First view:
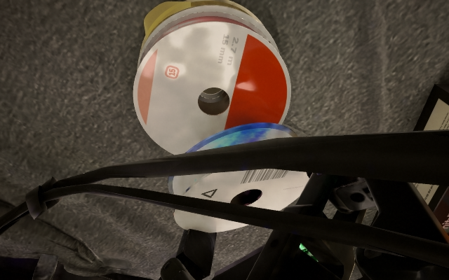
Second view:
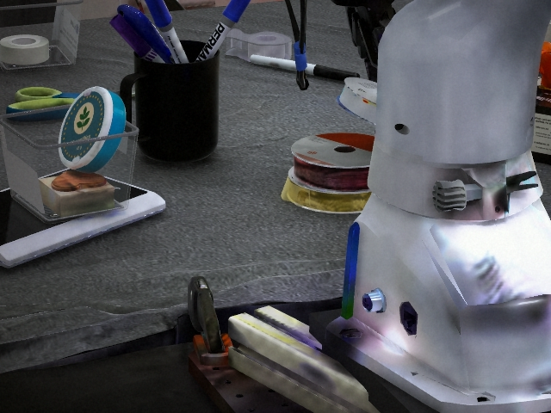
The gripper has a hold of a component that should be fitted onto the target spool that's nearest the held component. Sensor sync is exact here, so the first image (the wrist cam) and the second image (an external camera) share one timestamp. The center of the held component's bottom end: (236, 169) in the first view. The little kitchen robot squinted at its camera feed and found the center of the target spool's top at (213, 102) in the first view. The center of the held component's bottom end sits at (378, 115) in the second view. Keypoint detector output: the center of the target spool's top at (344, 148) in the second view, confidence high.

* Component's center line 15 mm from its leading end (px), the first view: (244, 191)
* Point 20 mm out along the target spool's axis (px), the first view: (215, 118)
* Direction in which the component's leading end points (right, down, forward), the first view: [-0.30, -0.76, 0.58]
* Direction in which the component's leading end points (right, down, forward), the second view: [-0.37, 0.89, 0.28]
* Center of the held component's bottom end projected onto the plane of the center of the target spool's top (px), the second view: (377, 150)
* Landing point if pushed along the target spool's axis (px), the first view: (229, 138)
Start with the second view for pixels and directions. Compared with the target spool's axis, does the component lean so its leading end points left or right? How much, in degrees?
Left, 21°
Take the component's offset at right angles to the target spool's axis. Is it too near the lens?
Yes
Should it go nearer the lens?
No
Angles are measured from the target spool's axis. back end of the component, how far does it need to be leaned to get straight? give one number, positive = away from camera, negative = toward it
-4°
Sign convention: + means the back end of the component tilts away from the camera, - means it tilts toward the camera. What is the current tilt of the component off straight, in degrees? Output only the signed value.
+4
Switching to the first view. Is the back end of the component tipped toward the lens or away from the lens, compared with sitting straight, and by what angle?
Away from the lens, 19°
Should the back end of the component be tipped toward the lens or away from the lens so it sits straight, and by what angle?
Toward the lens, 19°
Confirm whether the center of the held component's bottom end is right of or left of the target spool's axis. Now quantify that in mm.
Right, 6.6 mm
